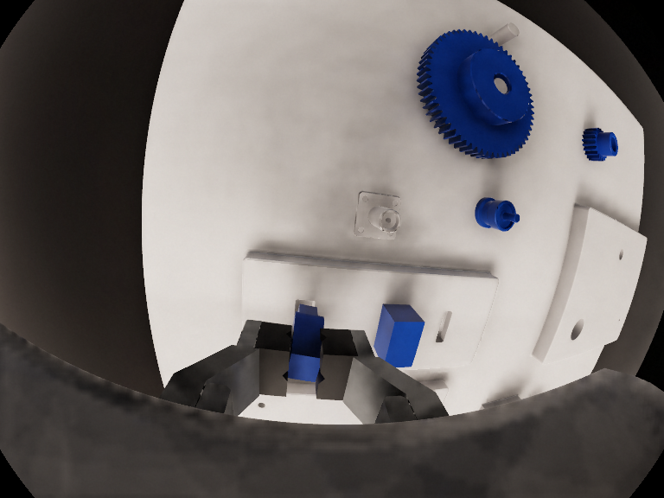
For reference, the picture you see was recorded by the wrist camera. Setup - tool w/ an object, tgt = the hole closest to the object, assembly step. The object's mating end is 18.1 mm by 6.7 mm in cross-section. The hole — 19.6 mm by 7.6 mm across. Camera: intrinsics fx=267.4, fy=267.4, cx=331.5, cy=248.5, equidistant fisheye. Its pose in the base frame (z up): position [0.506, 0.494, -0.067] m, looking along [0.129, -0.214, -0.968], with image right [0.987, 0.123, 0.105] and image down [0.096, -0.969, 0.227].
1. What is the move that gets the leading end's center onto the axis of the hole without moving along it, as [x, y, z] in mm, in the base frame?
[0.2, -1.6, 0.0]

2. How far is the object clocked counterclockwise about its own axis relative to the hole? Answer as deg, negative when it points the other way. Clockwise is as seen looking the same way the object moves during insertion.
-7

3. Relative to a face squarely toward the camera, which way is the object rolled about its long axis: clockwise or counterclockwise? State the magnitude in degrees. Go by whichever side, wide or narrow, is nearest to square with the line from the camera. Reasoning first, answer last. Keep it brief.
Across its leading end, its midline runs from [294, 324] to [311, 327]
Square to the camera, that would run from [294, 326] to [312, 326]
So it's rolled about 12° clockwise
Answer: Clockwise, 12 degrees

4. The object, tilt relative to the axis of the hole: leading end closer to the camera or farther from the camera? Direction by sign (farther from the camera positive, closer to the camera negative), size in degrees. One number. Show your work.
If it were straight, the object would be seen about 30° from end-on
It's seen about 30° from end-on
Its rear end leans 30 - 30 = 0°
Answer: 0

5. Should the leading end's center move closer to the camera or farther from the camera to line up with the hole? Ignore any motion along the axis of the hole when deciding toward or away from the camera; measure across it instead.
Farther

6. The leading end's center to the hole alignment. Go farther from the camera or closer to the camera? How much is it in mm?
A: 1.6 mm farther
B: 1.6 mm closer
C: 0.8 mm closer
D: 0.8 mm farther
A

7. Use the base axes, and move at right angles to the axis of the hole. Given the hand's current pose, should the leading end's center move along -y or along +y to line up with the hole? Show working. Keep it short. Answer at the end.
Move right ≈ 0.0 mm, along [1.00, 0.09, 0.00]
Move farther from the camera ≈ 1.6 mm, along [0.09, -1.00, 0.00]
y: 0.0 × 0.09 + 1.6 × -1.0 = -1.6 mm
Answer: -y

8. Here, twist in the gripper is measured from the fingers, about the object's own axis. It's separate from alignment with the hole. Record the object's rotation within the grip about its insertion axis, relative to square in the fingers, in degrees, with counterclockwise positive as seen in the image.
-6°

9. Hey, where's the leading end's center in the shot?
[303, 326]

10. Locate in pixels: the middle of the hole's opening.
[303, 322]

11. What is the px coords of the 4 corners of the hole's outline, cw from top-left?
[295, 299], [315, 301], [310, 342], [292, 341]

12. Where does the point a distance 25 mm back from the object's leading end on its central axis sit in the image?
[303, 366]

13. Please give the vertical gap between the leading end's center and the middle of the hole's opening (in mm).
6.3 mm

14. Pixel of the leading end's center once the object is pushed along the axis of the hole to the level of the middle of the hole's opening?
[303, 318]

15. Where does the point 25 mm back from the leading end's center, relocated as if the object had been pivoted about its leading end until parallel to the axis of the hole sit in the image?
[304, 366]
